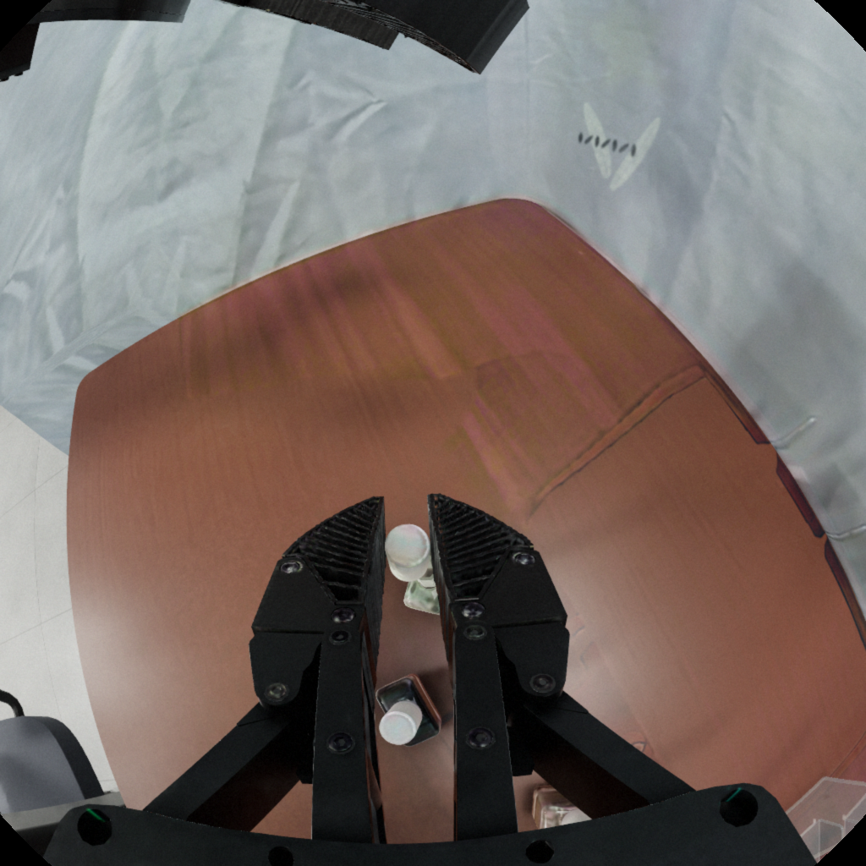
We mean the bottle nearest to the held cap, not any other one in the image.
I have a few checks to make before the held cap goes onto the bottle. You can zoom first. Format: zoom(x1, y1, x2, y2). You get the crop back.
zoom(370, 520, 470, 620)
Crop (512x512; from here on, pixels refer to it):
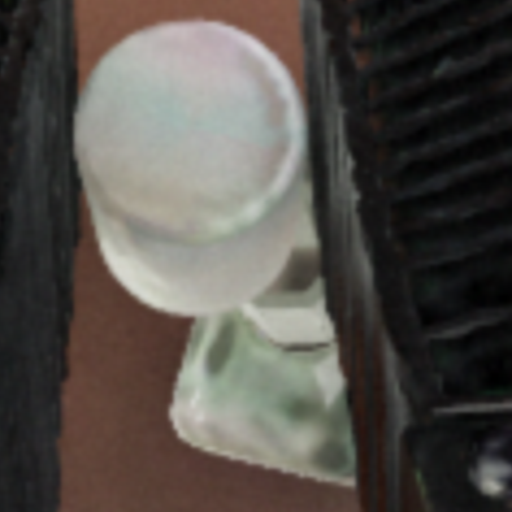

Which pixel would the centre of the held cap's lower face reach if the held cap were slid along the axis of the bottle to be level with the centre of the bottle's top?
(214, 246)

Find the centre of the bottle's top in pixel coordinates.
(282, 245)

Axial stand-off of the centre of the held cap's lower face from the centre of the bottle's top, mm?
Hard to tell from nearly end-on: about 0 to 18 mm. A look from the side would settle it.

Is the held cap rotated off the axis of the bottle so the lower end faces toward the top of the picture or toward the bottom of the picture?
down

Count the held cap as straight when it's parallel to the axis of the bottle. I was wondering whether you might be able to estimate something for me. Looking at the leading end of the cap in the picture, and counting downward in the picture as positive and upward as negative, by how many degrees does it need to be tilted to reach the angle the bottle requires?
-2°

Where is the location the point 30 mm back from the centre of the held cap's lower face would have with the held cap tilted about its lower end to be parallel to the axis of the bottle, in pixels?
(146, 140)

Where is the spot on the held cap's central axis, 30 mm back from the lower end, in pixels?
(190, 126)

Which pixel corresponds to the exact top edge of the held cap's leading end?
(198, 123)

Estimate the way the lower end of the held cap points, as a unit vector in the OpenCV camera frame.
[-0.04, 0.51, 0.86]

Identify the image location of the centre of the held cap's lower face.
(196, 218)
